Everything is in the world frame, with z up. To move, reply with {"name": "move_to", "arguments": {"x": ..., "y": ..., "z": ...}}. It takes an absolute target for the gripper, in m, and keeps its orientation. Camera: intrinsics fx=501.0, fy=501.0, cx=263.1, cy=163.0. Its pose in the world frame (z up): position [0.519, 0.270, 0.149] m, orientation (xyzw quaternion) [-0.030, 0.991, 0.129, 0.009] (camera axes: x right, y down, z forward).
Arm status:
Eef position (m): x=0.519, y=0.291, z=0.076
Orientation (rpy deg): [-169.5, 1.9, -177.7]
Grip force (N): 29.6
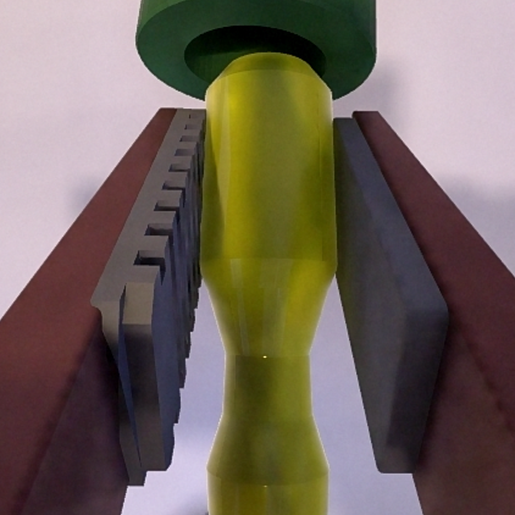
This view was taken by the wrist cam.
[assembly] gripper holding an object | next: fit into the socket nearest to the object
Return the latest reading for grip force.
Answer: 29.6 N

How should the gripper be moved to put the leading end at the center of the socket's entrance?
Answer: {"name": "move_to", "arguments": {"x": 0.521, "y": 0.290, "z": 0.076}}
